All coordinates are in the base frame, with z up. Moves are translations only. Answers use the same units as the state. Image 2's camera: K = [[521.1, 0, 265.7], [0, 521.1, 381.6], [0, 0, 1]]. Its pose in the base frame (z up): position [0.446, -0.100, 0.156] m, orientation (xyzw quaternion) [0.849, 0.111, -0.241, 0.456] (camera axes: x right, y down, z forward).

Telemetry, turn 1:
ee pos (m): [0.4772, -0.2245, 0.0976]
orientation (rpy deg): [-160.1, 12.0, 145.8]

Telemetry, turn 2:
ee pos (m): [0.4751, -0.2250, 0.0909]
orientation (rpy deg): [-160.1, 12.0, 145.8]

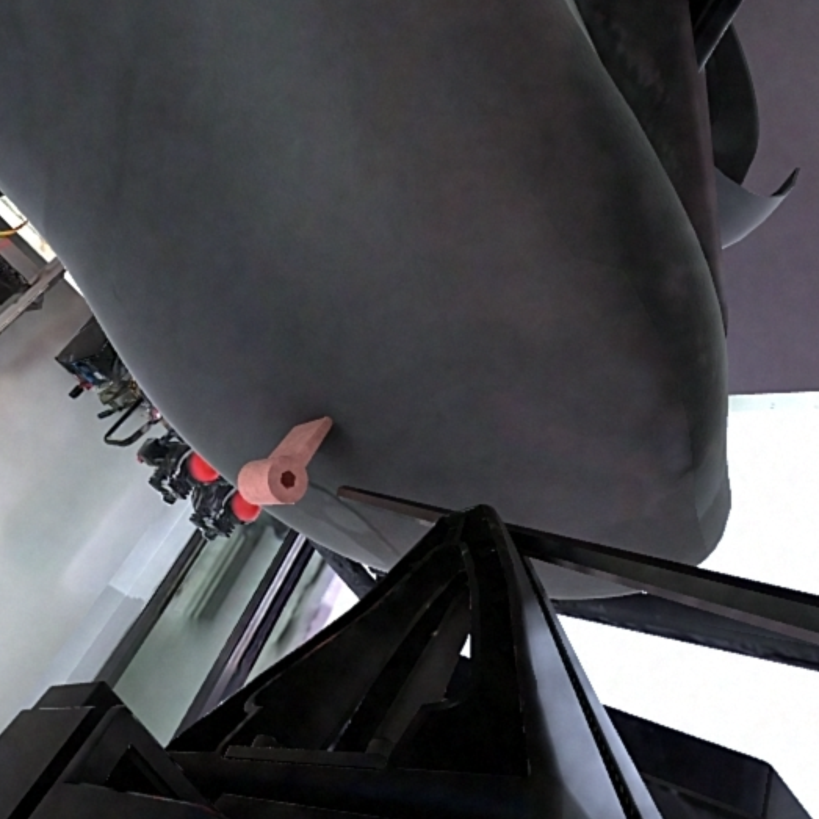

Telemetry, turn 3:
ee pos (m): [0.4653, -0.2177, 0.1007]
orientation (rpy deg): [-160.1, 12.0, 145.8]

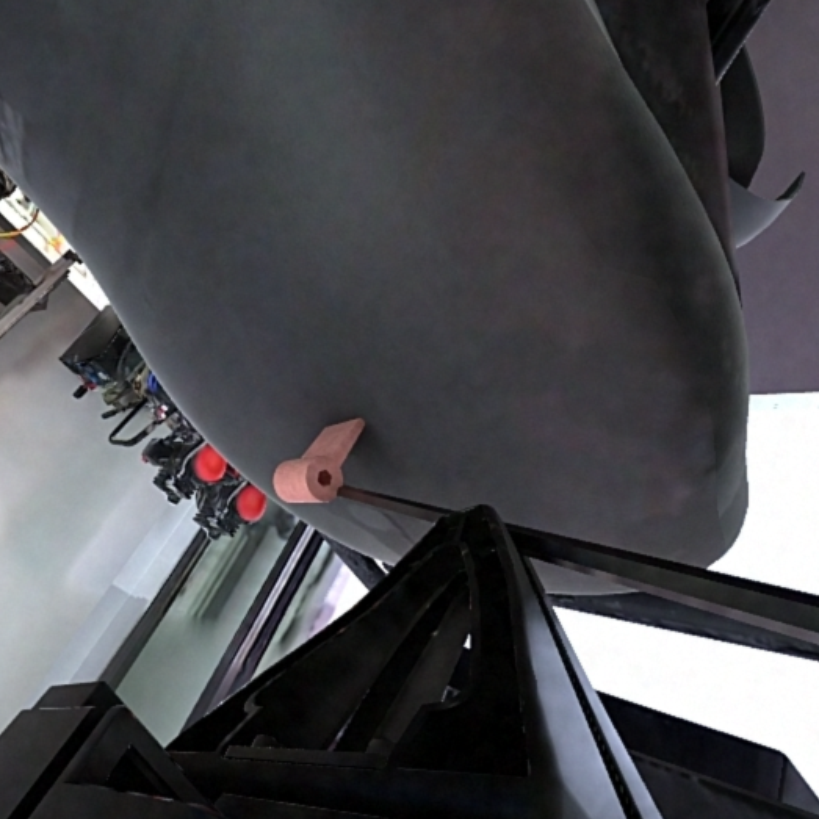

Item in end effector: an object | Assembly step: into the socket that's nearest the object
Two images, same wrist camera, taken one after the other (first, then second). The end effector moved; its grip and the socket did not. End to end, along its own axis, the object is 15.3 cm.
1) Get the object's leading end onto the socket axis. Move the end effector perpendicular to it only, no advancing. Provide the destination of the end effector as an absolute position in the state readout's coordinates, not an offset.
[0.4585, -0.2127, 0.1006]

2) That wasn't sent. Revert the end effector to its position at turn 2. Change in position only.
[0.0098, -0.0073, -0.0098]
